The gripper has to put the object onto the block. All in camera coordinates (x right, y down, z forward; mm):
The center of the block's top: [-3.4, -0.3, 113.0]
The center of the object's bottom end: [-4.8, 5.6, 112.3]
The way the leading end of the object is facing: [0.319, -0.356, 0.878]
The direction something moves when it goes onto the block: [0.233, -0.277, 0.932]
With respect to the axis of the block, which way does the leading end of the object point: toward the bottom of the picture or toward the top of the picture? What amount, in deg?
Up, 5°
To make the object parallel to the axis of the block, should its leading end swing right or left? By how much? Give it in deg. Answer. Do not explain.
Left, 5°
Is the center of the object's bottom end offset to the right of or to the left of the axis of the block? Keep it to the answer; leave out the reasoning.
Left
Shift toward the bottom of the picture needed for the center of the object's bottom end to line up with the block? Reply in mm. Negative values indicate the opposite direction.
-5
